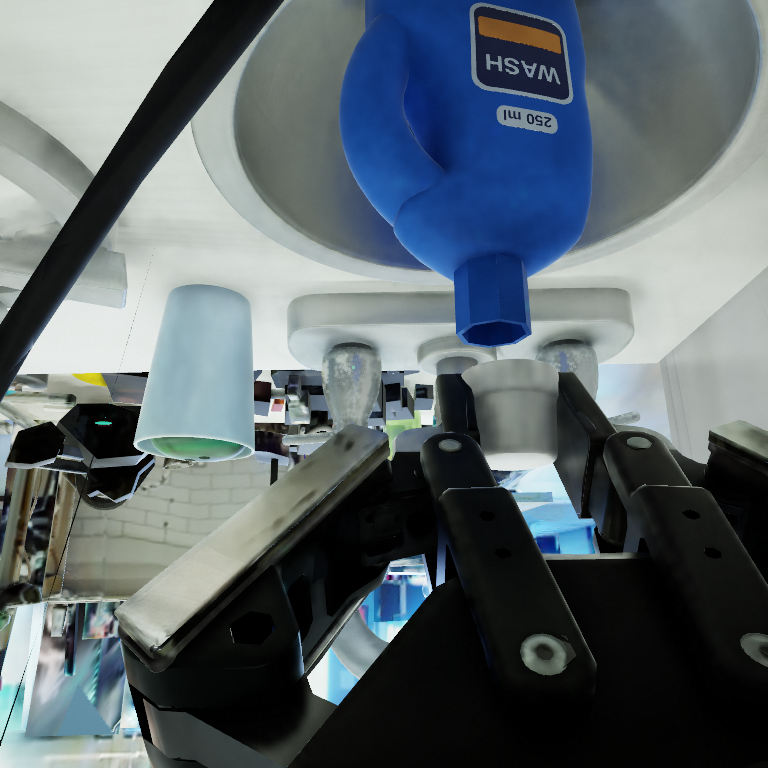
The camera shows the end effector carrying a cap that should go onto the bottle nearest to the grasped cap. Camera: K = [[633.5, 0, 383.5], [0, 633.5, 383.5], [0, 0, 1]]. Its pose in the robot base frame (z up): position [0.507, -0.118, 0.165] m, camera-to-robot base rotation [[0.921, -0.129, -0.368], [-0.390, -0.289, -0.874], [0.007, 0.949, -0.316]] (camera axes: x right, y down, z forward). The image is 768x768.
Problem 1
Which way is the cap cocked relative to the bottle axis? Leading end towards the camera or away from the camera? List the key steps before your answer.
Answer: If it were straight, the cap would be seen about 71° from end-on
It's seen about 70° from end-on
Its back end leans 71 - 70 = 1° towards the camera, so its leading end points away from the camera
So: away

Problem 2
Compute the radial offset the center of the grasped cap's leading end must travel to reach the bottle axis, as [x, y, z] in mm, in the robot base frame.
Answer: [-2.9, 0.8, 0.0]

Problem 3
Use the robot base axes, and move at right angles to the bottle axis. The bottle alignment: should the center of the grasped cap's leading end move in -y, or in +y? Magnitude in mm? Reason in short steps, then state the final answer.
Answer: Move right ≈ -3.0 mm, along [0.98, -0.20, 0.00]
Move away from the camera ≈ -0.3 mm, along [-0.20, -0.98, 0.00]
y: -3.0 × -0.2 + -0.3 × -0.98 = 0.9 mm
So: 0.9 mm +y

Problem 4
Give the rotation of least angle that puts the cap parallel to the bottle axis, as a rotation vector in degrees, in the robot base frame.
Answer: [2, 0, 0]

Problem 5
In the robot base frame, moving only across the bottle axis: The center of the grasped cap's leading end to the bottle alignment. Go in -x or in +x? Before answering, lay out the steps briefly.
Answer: Move right ≈ -3.0 mm, along [0.98, -0.20, 0.00]
Move away from the camera ≈ -0.3 mm, along [-0.20, -0.98, 0.00]
x: -3.0 × 0.98 + -0.3 × -0.2 = -2.9 mm
So: -x

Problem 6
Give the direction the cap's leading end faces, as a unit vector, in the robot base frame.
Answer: [0.00, -0.03, -1.00]

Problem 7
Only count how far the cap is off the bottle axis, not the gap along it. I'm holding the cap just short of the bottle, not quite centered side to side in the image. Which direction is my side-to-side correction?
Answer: Leftward.

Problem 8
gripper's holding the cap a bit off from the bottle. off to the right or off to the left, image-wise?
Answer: to the right
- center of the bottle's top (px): (493, 334)
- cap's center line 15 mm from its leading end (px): (511, 431)
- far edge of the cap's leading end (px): (508, 392)
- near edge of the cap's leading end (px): (507, 358)
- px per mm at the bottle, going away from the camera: 1.4
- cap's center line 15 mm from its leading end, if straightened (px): (512, 432)
